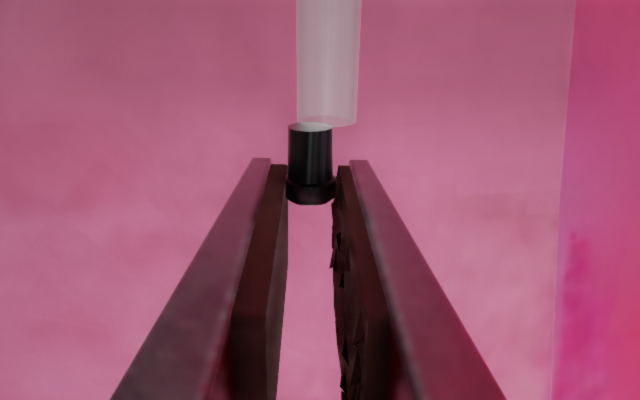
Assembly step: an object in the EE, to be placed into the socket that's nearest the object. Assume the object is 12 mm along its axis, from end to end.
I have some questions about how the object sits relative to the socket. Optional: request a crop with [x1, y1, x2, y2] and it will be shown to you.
[220, 60, 370, 210]
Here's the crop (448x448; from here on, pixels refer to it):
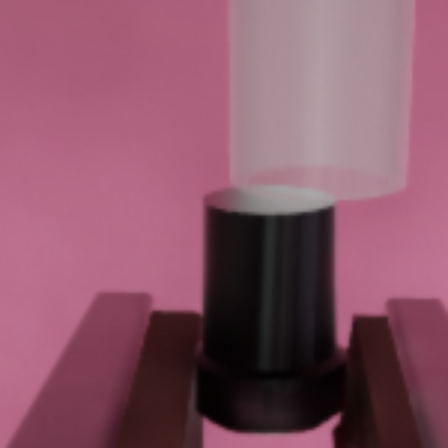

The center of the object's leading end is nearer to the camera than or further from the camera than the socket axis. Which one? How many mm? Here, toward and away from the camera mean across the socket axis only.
2.9 mm nearer

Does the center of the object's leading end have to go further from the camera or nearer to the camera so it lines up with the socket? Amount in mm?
2.9 mm further
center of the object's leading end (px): (269, 199)
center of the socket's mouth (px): (317, 181)
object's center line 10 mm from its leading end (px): (269, 379)
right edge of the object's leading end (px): (337, 199)
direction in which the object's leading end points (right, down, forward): [0.01, -0.93, -0.37]

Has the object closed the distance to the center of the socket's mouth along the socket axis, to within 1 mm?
yes
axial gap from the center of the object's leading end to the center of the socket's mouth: 0.4 mm
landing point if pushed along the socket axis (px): (269, 191)
